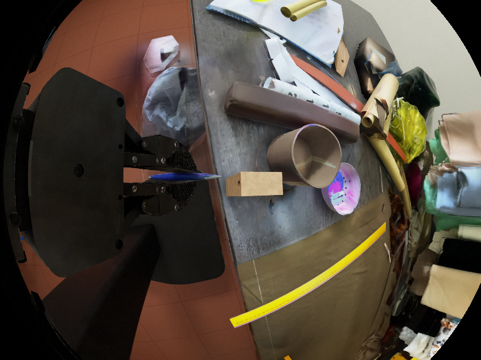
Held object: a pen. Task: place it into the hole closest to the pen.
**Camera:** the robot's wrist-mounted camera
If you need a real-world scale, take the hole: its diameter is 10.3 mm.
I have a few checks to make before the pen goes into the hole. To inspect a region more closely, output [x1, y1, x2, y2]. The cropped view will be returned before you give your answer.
[190, 120, 290, 220]
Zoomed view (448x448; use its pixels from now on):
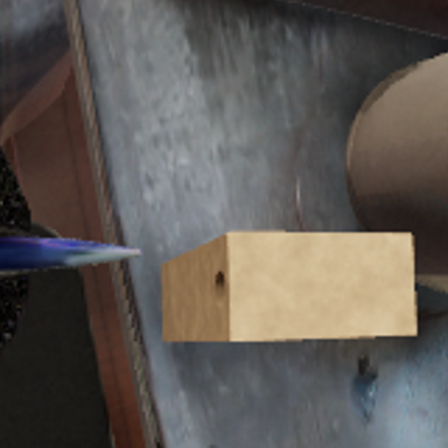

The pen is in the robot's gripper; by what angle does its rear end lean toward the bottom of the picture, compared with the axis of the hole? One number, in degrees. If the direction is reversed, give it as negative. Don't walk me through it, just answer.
0

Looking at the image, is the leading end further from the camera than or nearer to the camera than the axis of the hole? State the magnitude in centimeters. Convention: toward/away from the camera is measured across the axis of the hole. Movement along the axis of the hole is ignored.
Hard to tell from this view: probably between 0.80 cm nearer and 0.30 cm further. A closer look or another angle would help.

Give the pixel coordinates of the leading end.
(142, 252)

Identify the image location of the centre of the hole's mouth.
(220, 289)

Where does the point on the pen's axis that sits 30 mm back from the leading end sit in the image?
(24, 253)

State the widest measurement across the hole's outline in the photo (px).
39 px

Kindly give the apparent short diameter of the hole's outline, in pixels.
11 px

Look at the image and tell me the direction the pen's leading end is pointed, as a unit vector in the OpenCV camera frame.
[0.98, -0.01, 0.19]

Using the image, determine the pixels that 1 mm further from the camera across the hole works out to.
1.0

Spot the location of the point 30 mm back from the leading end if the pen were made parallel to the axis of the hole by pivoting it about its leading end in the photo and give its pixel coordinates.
(24, 252)

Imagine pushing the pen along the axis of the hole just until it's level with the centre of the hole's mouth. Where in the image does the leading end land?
(221, 252)
